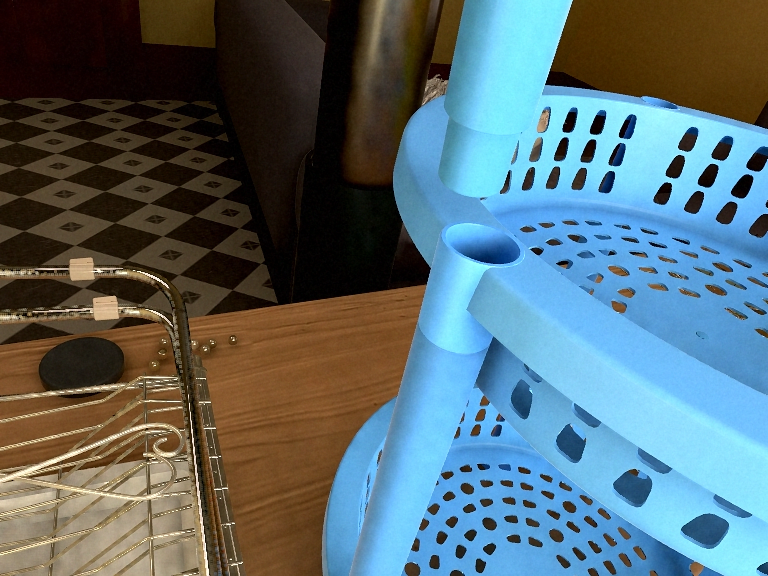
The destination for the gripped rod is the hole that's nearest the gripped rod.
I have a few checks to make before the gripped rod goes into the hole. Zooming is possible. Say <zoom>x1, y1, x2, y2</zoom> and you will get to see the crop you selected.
<zoom>330, 0, 680, 350</zoom>
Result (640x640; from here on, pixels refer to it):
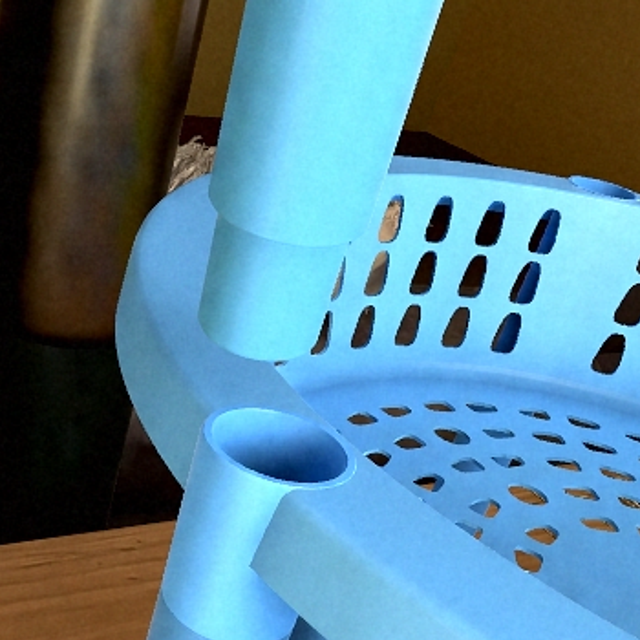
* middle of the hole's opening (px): (279, 443)
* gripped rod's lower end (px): (256, 328)
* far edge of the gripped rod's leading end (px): (266, 299)
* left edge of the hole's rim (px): (213, 424)
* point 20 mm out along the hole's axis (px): (321, 314)
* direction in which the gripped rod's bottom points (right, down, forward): [-0.12, 0.72, 0.68]
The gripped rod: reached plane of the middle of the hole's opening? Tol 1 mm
no
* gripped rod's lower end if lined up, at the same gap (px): (306, 361)
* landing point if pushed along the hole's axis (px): (233, 408)
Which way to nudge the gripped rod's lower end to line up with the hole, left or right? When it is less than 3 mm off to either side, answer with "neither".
right
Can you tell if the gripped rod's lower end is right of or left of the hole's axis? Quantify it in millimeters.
left, 8 mm
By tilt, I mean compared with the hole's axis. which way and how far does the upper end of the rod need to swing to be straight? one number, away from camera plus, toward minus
+8.6°
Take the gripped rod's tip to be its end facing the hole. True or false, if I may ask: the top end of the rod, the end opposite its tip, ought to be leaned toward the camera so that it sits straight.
False
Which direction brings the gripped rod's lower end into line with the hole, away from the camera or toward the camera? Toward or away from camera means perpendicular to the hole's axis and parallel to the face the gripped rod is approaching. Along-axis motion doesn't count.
toward
